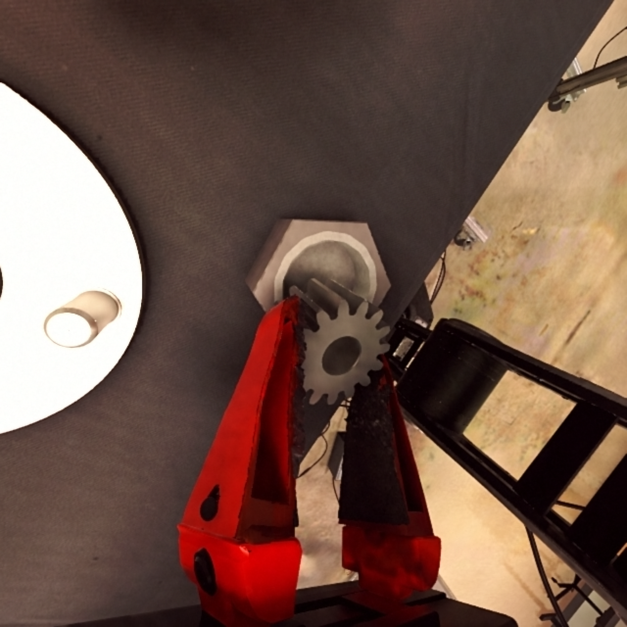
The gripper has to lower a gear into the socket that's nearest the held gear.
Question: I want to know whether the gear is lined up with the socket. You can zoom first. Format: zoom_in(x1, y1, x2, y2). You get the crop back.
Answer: zoom_in(180, 170, 420, 410)
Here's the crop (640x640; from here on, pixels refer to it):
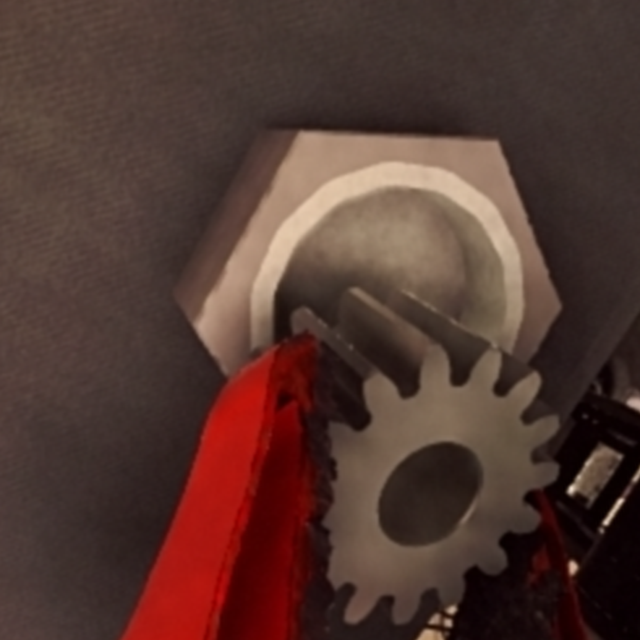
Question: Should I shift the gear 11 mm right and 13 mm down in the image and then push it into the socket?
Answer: Not yet. That move goes the wrong way. Tilt the gear's tail end 4° left and 6° up in the image, pivoting on its leading end. Move the gear 11 mm right and 13 mm up in the image. Then push it straight in.
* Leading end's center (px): (354, 414)
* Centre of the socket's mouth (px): (395, 316)
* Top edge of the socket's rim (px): (398, 184)
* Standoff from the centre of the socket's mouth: 10 mm
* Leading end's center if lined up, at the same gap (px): (420, 330)
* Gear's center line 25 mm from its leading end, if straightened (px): (421, 480)
